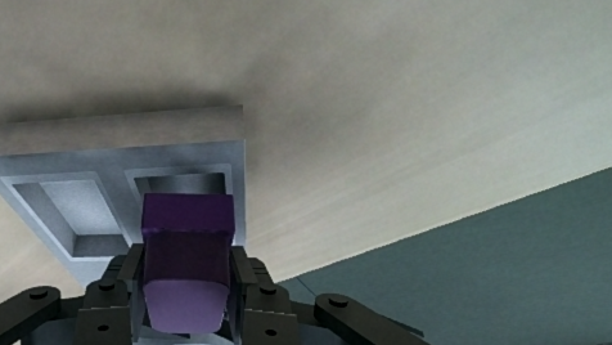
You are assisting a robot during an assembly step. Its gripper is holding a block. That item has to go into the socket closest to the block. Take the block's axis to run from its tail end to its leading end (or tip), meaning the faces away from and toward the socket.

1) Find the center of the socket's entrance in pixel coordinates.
(188, 221)
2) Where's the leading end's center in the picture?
(187, 235)
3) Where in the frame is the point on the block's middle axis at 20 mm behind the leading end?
(186, 280)
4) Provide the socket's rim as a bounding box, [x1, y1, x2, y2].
[133, 172, 230, 255]
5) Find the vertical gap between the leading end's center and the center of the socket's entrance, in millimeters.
8
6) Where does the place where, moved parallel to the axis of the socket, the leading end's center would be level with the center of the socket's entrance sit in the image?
(187, 219)
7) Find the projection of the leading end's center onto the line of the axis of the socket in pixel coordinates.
(188, 237)
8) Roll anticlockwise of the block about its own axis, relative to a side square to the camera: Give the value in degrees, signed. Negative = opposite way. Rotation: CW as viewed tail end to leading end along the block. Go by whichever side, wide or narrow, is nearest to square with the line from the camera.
0
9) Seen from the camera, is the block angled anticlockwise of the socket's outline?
No
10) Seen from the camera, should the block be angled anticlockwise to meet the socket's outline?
Yes
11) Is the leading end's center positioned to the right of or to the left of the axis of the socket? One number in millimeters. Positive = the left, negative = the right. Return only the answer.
0
